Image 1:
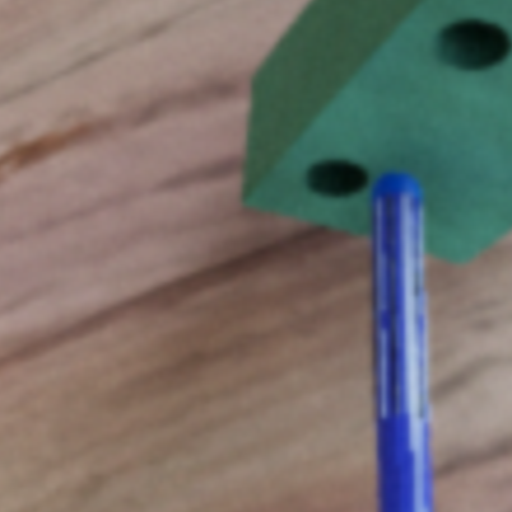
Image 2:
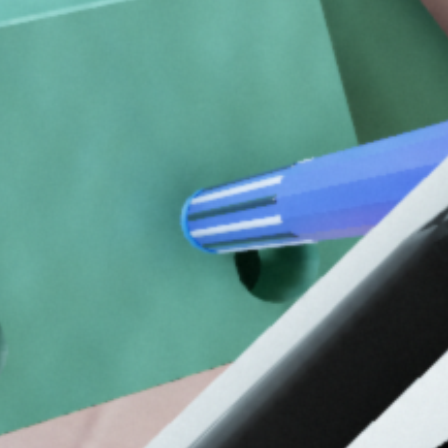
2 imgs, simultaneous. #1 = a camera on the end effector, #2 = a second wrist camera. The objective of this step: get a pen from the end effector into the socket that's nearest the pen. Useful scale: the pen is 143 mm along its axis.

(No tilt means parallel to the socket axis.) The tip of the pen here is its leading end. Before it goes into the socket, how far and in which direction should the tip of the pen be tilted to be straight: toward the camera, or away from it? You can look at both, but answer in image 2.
3° toward the camera
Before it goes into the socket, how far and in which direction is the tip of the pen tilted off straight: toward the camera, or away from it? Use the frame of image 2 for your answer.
3° away from the camera
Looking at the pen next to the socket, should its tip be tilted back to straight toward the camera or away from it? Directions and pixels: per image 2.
Its tip should be tilted back toward the camera.
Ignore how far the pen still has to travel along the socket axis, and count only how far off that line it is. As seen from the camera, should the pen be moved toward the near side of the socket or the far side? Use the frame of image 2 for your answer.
far
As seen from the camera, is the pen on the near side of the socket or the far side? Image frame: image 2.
near
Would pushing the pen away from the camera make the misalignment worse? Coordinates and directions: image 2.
No
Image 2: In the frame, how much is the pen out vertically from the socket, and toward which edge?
4.9 mm, toward the top edge
